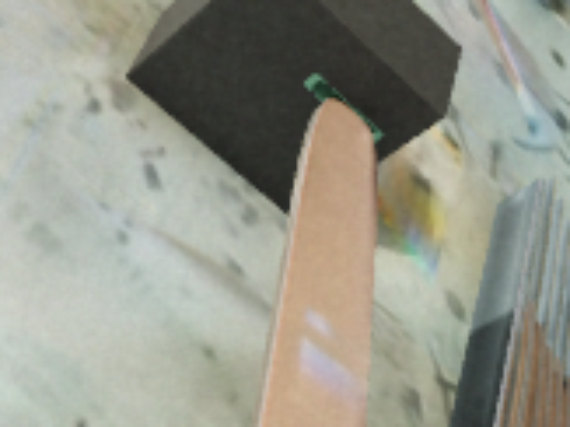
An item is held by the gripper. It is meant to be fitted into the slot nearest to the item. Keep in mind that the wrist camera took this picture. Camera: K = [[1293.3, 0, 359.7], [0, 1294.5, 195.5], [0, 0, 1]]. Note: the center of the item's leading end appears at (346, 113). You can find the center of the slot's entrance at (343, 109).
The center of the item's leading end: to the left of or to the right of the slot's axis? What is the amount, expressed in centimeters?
right, 0.11 cm

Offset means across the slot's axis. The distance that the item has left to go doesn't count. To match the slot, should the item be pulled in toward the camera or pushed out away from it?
Pushed out

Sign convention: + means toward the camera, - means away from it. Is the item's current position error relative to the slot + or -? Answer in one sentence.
The error is +.

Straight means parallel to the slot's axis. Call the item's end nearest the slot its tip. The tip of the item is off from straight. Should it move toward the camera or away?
toward

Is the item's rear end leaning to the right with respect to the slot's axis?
yes

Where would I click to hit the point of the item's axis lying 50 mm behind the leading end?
(336, 210)

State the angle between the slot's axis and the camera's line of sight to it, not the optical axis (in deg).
38°

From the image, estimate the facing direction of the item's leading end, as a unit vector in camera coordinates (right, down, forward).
[0.04, -0.47, 0.88]

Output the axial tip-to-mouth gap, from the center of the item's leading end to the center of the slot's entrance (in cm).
0.66 cm

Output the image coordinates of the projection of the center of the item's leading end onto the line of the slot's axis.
(338, 124)

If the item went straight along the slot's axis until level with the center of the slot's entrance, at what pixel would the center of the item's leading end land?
(352, 98)
